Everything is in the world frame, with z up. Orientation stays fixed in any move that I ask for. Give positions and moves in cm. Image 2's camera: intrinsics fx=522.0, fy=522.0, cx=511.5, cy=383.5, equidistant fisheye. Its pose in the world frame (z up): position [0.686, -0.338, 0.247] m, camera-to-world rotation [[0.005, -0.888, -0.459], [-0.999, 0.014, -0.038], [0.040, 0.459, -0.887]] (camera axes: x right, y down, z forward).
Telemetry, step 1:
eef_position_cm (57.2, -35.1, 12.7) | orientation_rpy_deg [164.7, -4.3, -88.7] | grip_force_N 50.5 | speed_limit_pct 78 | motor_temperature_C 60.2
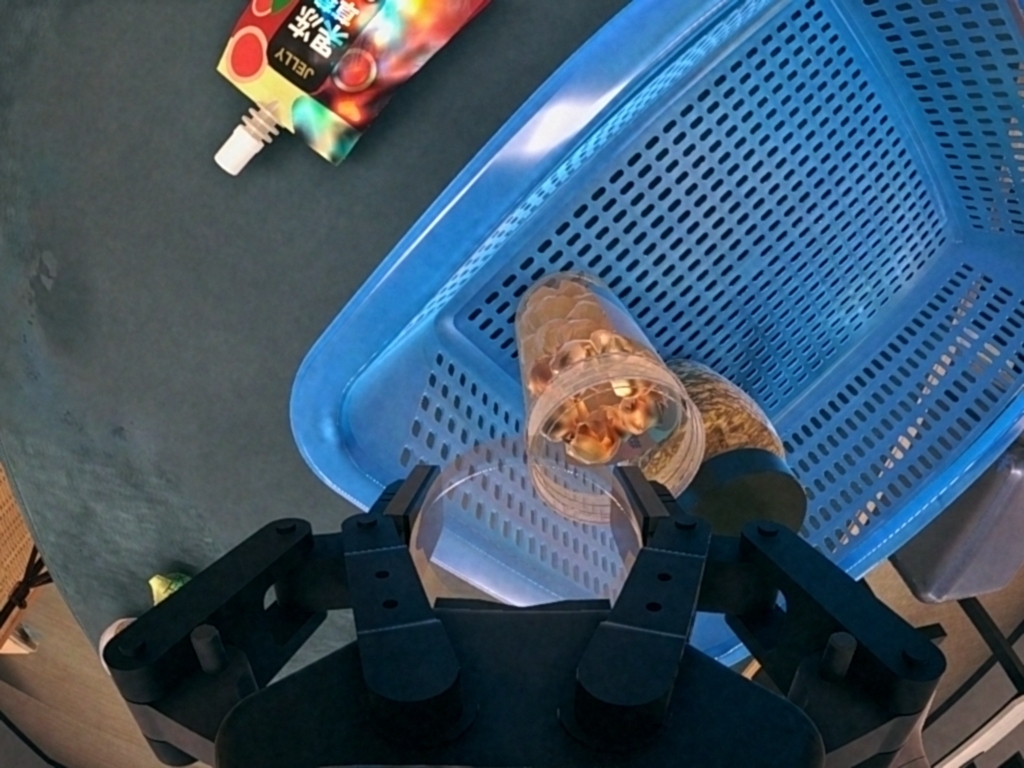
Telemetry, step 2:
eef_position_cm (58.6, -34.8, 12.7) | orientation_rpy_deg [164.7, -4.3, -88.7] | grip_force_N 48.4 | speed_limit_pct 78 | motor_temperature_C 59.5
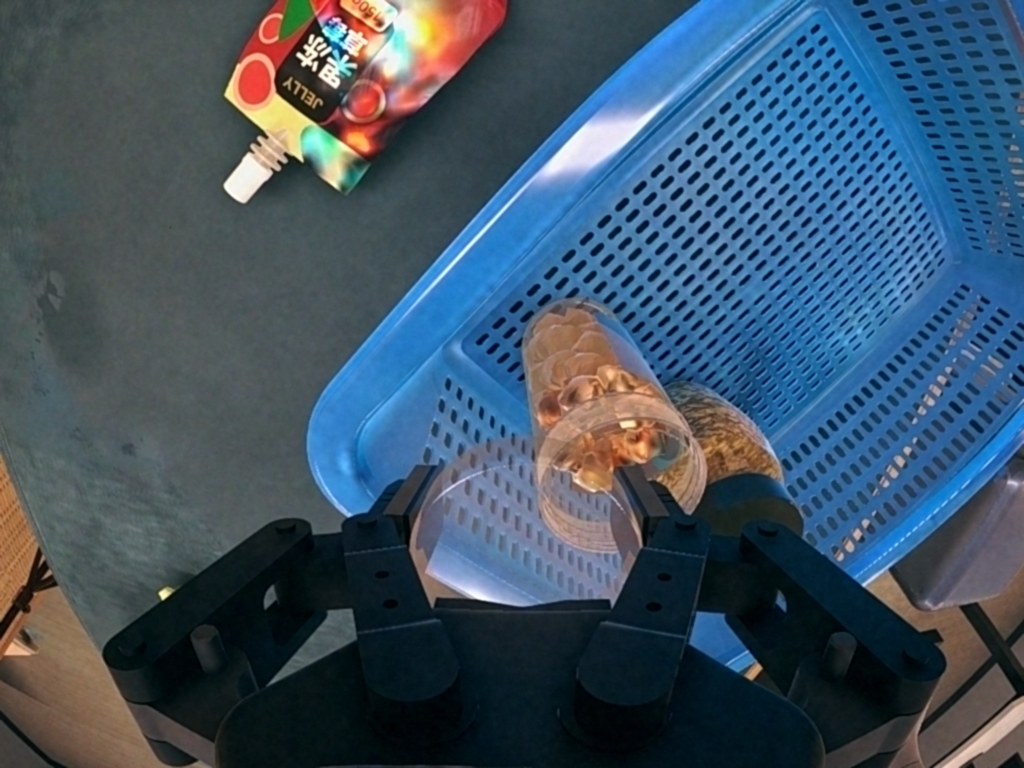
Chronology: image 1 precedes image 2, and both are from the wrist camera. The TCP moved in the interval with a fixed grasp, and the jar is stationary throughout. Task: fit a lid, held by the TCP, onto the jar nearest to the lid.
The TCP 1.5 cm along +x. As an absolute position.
(60.1, -34.8, 12.7)
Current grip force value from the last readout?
48.4 N
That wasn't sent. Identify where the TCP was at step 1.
(57.2, -35.1, 12.7)
